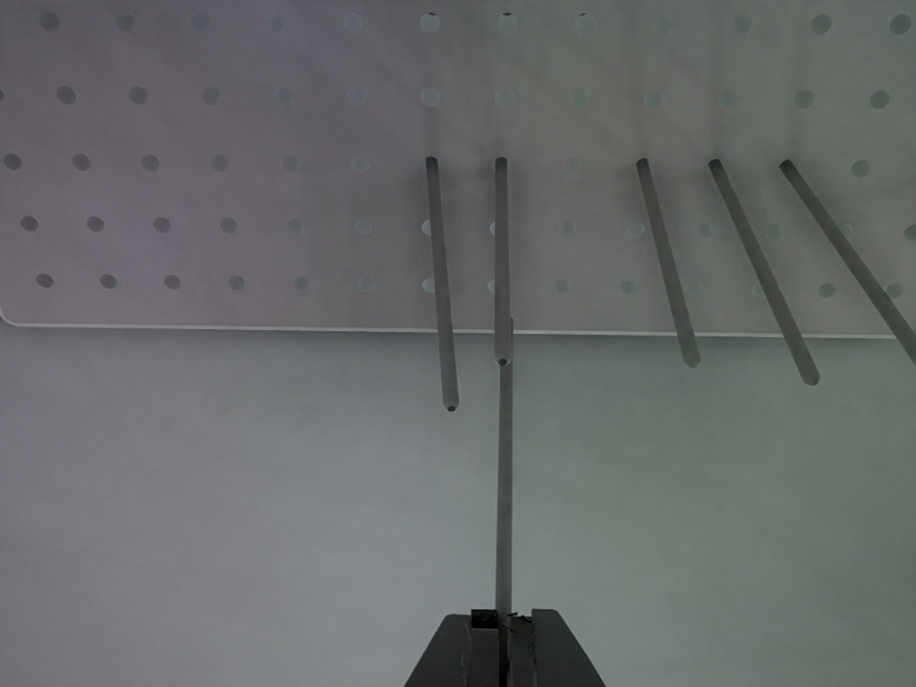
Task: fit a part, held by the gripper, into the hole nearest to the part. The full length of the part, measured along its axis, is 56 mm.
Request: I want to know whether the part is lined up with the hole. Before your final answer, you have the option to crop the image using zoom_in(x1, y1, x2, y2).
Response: zoom_in(330, 190, 620, 480)
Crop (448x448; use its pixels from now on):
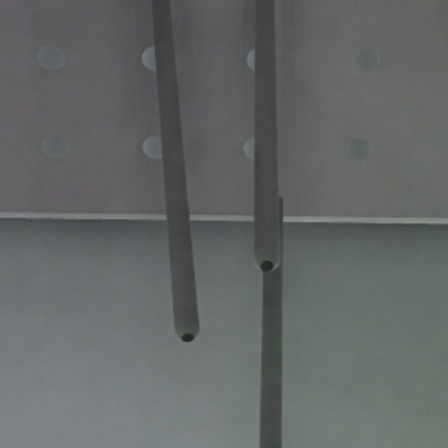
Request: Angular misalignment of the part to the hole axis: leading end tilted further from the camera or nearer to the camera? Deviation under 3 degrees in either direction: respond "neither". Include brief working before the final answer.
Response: Leading end at [273, 197]
20 mm back along its center line: [271, 359]
If it were straight, that would be at [276, 335]
The difference has a component of 26.2 px further from the camera
At about 9.9 px/mm, that's 26.2 / 9.9 = 2.6 mm
Its back end leans asin(2.6 / 20) = 7° that way, so its leading end points nearer to the camera
Answer: Nearer
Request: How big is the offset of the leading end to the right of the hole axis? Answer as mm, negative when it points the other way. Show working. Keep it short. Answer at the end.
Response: Leading end at [273, 197], hole at [256, 148]
Gap along the axis ≈ 12.6 mm
Pushed straight in, it lands at [272, 127]
Its miss has a component of 15.8 px to the right
Scale that way ≈ 10.28 px/mm
Offset = 15.8 / 10.28 = 1.5 mm
Answer: 1.5
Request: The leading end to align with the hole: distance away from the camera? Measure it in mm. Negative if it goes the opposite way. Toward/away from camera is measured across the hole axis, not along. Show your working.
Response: Leading end at [273, 197], hole at [256, 148]
Gap along the axis ≈ 12.6 mm
Pushed straight in, it lands at [272, 127]
Its miss has a component of 20.7 px nearer to the camera
Scale that way ≈ 8.86 px/mm
Offset = 20.7 / 8.86 = 2.3 mm
Answer: 2.3
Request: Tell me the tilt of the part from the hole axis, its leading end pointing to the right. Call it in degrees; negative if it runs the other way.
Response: 1
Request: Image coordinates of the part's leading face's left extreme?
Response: [264, 197]
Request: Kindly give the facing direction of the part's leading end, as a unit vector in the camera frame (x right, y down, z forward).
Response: [0.05, -0.67, 0.74]
